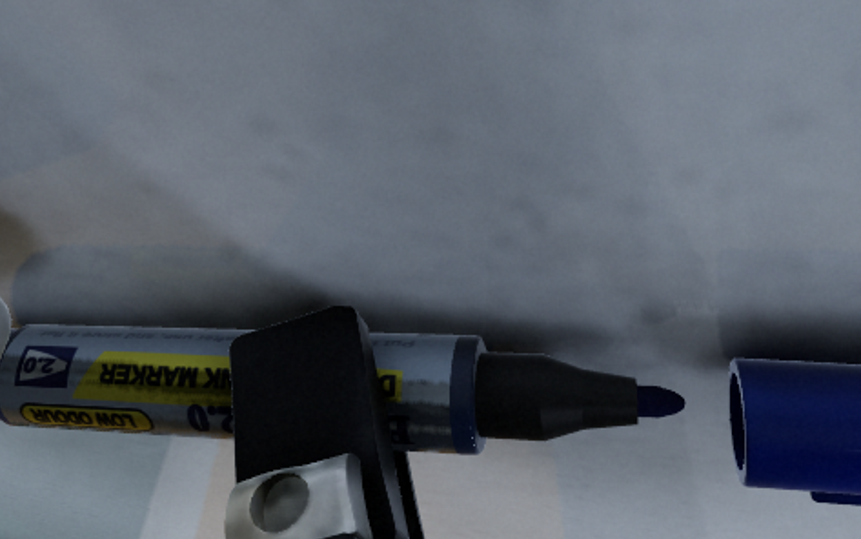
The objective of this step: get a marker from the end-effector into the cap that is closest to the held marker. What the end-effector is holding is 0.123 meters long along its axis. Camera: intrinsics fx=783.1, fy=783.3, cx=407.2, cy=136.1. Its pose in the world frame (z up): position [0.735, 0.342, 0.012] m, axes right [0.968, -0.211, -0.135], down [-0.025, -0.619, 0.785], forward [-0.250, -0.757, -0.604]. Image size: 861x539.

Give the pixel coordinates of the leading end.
[685, 403]
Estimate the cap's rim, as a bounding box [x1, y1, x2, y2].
[729, 372, 744, 470]
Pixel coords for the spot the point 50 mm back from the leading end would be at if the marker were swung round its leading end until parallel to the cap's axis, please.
[367, 385]
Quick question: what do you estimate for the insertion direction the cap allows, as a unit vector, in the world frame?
[1.00, 0.00, 0.00]
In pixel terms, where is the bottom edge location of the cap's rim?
[740, 471]
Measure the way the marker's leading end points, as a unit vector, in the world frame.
[1.00, 0.01, -0.01]
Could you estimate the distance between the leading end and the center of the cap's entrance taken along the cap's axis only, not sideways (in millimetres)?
7.0 mm
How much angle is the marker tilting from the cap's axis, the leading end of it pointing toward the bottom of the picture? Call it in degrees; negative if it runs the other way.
-1
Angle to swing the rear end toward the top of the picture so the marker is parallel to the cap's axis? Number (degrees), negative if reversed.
1
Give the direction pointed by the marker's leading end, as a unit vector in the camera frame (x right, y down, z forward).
[0.97, -0.04, -0.25]
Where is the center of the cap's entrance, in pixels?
[736, 420]
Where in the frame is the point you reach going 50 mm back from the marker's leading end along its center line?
[367, 389]
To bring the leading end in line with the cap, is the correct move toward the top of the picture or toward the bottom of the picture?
Down
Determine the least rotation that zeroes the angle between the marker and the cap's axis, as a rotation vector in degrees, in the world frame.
[0, -1, -1]
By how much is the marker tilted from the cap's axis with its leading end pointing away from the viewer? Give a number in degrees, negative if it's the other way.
-1
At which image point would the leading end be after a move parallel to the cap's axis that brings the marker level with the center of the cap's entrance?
[736, 405]
